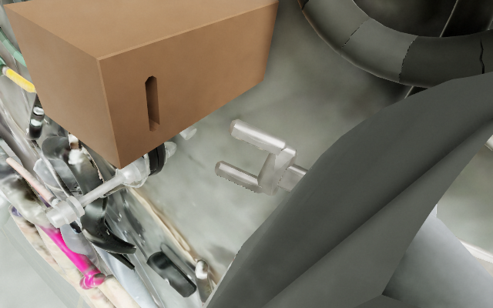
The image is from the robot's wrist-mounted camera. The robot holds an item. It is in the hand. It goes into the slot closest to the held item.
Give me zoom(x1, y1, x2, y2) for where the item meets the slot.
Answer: zoom(50, 0, 310, 260)
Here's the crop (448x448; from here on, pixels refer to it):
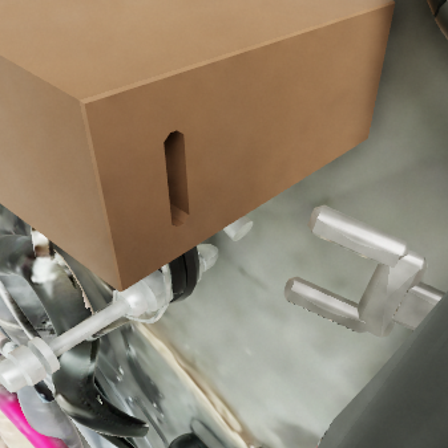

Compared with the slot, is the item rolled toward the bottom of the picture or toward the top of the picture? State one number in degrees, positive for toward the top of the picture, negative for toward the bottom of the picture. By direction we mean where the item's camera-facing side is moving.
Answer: 8

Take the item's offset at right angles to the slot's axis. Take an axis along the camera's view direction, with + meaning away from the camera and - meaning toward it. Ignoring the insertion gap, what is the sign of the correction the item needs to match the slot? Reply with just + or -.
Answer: +

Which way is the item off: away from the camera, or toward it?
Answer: toward

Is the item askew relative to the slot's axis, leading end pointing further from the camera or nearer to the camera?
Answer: Nearer

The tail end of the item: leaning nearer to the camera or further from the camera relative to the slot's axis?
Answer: Further
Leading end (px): (297, 253)
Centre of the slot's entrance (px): (177, 181)
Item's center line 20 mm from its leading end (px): (410, 303)
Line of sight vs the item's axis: 84°
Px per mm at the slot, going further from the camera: 3.6
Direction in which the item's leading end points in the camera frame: [-0.91, -0.41, 0.02]
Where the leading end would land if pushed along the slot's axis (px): (169, 176)
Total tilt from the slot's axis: 20°
